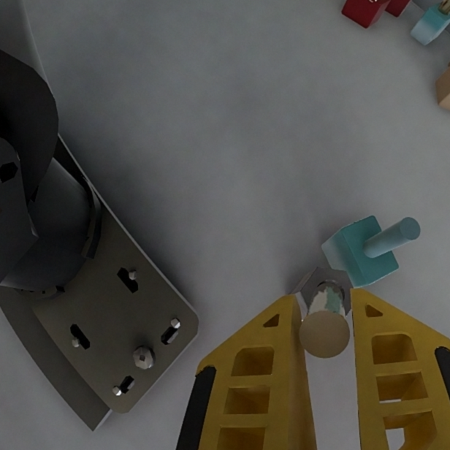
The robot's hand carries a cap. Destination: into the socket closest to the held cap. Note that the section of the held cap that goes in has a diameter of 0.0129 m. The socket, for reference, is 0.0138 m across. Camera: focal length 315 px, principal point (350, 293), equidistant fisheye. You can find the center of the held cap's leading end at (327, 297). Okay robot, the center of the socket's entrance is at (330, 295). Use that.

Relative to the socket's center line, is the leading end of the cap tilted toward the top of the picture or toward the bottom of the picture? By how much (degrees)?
Up, 13°
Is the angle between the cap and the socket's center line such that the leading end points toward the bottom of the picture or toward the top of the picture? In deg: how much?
Up, 13°
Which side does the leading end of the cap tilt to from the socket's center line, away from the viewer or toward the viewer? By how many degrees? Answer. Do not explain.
Away, 21°
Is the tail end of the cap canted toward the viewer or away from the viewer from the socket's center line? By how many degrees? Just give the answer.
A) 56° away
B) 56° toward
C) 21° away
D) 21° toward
D
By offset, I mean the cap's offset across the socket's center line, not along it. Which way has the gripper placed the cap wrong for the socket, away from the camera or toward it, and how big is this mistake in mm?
Toward the camera, 3.2 mm.
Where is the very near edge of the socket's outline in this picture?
(315, 298)
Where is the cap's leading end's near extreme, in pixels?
(312, 300)
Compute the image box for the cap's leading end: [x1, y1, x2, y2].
[312, 283, 342, 311]
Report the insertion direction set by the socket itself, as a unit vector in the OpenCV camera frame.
[-0.34, 0.08, 0.94]
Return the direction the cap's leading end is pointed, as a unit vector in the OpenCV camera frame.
[-0.05, -0.23, 0.97]
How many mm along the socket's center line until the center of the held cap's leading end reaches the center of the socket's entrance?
6.1 mm
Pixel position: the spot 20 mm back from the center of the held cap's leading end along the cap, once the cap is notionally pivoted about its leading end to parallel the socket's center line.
(342, 293)
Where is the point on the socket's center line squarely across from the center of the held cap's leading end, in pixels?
(334, 293)
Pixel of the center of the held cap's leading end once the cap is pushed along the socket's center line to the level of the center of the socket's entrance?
(323, 298)
